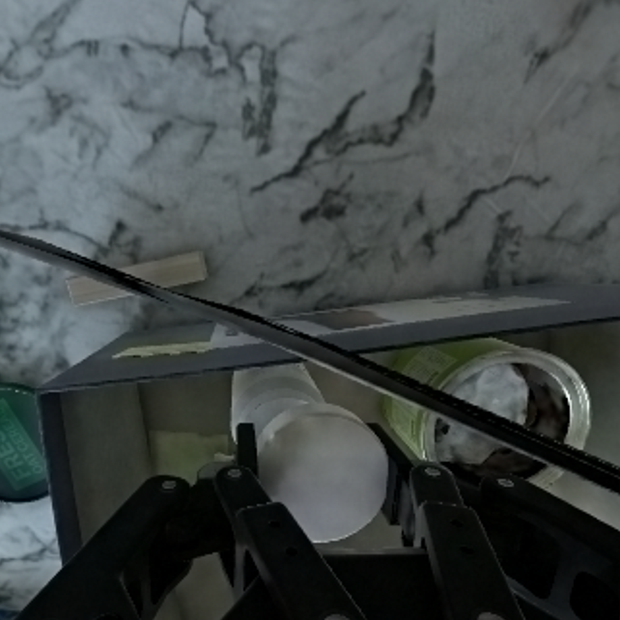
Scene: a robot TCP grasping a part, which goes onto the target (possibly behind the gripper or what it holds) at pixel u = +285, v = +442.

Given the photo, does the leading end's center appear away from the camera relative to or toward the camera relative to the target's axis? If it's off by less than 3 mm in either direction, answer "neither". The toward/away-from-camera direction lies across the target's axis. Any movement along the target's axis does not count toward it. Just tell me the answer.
neither
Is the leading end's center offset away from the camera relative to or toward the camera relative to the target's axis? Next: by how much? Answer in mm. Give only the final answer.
toward, 0.2 mm
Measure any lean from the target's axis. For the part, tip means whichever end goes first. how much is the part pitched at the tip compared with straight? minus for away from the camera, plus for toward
-5°
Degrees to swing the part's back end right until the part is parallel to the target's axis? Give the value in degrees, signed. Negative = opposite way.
-2
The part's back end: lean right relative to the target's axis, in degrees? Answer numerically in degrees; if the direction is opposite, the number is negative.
+2
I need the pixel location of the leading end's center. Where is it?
(314, 464)
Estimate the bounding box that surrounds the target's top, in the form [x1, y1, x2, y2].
[237, 397, 333, 485]
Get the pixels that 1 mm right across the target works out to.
2.4
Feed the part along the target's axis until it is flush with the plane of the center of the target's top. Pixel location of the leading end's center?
(304, 436)
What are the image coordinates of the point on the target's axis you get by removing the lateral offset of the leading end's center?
(292, 471)
